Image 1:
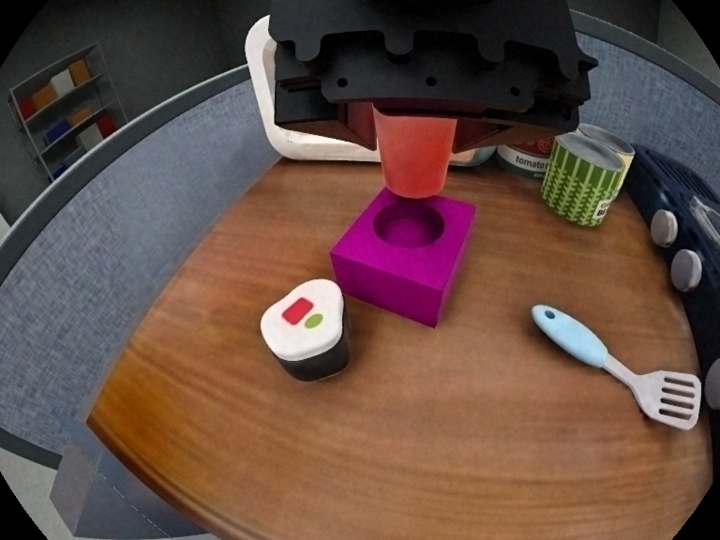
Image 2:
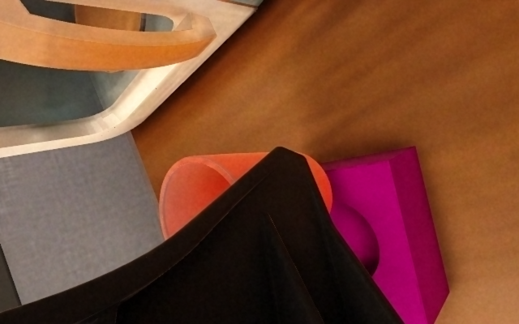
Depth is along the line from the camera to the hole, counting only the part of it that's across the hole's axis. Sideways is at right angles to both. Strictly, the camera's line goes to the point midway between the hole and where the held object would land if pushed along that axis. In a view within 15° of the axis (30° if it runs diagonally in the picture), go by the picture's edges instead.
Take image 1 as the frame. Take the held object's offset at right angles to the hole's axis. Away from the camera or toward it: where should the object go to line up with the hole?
Toward it
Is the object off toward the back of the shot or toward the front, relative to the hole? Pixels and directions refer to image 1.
Toward the back
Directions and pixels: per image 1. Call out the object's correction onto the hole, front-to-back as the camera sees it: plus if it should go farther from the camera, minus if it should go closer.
-25.7 mm
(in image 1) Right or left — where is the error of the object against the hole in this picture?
Right
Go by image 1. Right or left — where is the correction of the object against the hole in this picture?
Left
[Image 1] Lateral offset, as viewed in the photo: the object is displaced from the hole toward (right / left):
Right
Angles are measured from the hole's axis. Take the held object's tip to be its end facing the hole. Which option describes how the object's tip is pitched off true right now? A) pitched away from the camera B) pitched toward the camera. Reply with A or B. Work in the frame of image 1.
B
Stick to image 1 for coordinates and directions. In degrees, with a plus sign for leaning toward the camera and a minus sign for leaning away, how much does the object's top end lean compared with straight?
-2°
